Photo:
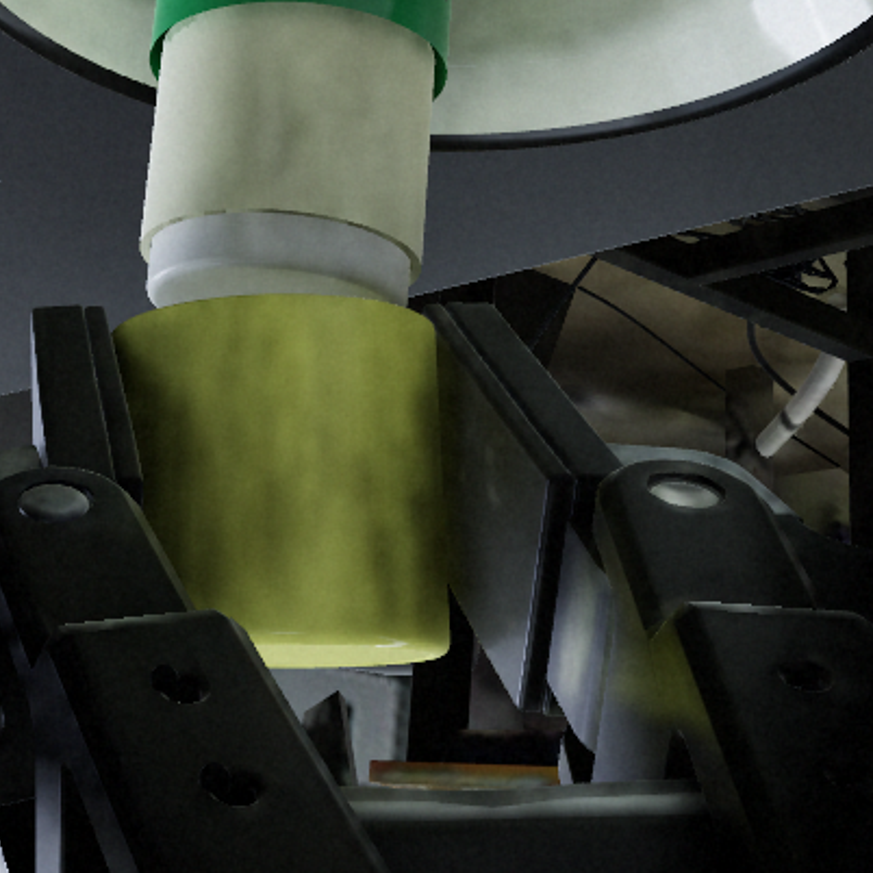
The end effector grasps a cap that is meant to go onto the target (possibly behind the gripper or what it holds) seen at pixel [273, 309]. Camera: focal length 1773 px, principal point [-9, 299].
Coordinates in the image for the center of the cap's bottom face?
[270, 336]

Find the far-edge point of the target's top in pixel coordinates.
[270, 347]

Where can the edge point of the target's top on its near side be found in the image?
[278, 265]

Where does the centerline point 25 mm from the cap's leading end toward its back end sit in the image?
[278, 603]

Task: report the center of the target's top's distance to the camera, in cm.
17.3 cm

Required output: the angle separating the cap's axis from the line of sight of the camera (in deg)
76°

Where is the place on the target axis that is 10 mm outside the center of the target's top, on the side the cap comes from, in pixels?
[264, 409]

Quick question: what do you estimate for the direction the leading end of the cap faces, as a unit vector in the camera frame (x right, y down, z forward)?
[0.01, -0.96, 0.27]

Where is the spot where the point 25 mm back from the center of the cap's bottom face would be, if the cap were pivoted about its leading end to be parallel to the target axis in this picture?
[244, 599]

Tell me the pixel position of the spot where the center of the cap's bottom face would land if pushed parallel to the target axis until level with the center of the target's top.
[273, 301]

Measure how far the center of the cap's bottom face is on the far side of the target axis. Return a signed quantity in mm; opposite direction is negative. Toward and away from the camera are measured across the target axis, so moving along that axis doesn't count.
-2

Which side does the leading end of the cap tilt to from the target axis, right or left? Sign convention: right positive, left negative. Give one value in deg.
-7

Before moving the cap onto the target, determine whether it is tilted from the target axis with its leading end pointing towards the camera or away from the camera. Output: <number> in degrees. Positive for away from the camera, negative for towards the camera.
-3

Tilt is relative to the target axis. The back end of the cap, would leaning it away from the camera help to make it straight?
No
